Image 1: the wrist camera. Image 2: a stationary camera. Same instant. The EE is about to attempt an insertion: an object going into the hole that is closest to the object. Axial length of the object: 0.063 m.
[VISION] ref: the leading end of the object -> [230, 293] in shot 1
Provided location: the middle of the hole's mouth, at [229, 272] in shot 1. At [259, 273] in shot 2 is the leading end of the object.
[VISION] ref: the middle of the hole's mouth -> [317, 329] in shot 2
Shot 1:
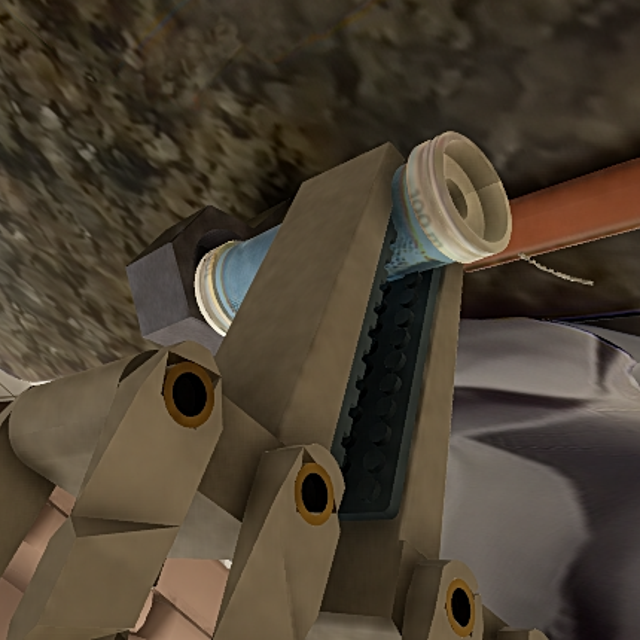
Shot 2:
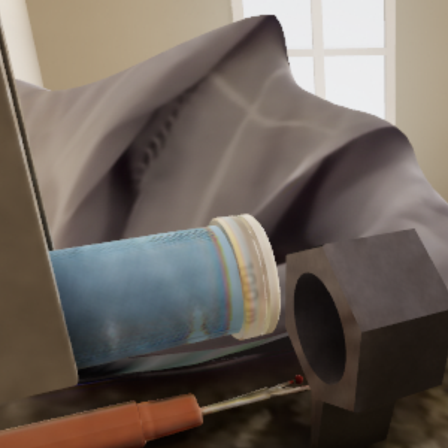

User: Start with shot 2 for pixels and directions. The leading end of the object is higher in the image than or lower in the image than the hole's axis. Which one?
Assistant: Higher
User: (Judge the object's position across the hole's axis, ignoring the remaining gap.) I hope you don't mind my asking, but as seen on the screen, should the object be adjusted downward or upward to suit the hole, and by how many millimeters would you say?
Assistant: Downward, 11.9 mm
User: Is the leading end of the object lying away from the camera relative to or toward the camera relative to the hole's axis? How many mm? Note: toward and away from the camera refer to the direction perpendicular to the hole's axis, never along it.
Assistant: 8.1 mm toward
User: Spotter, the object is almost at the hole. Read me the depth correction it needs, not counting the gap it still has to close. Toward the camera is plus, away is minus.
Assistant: -8.1 mm
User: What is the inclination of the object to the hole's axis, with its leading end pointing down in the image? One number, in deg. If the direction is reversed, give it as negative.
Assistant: 0
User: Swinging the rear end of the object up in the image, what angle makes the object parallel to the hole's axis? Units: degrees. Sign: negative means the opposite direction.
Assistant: 0
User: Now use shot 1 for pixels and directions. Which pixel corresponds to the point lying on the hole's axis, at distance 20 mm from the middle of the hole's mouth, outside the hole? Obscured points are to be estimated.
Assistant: [286, 246]
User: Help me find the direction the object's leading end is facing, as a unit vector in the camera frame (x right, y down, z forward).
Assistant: [-0.64, 0.34, 0.68]
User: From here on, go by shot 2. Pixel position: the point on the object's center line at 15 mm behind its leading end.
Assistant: [169, 290]
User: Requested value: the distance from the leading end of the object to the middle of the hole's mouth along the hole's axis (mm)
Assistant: 11.8
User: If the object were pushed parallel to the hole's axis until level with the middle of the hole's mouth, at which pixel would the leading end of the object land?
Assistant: [321, 262]
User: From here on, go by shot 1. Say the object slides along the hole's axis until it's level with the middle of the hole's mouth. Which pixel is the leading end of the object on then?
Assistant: [197, 307]
